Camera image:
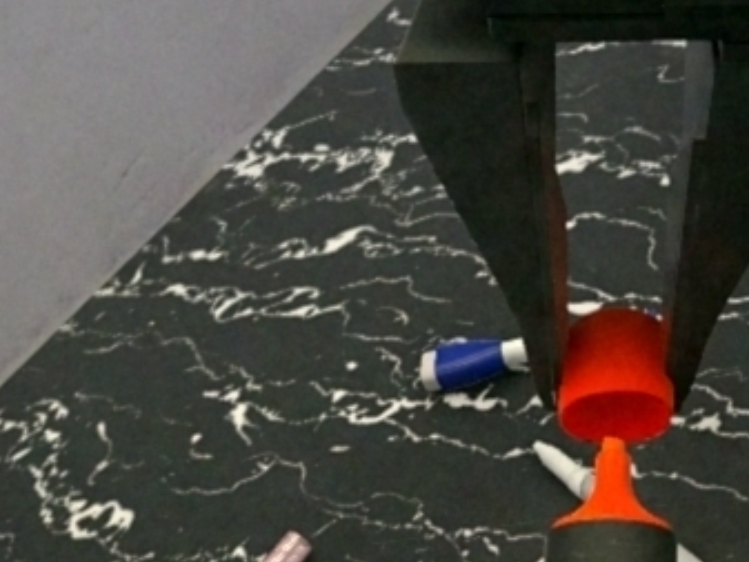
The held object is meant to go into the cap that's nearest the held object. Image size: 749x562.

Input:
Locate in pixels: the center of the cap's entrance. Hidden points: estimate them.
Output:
(616, 418)

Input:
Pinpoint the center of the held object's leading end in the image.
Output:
(613, 437)

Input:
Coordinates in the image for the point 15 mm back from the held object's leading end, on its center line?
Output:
(612, 492)

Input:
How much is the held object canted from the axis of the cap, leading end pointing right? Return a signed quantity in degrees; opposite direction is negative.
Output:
+1

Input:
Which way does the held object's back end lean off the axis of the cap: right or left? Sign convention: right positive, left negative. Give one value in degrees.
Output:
-1

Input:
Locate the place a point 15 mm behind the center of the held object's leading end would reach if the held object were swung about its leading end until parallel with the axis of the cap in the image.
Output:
(613, 486)

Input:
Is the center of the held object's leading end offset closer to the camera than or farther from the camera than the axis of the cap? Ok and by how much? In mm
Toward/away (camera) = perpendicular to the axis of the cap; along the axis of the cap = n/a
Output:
5 mm closer

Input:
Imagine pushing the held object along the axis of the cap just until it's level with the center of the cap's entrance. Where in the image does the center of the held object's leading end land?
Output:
(614, 402)

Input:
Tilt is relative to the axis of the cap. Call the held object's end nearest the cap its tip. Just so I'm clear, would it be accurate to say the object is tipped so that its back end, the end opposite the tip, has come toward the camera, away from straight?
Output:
No

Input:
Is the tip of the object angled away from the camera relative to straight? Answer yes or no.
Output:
no

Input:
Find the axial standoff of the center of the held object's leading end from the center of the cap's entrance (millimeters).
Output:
11
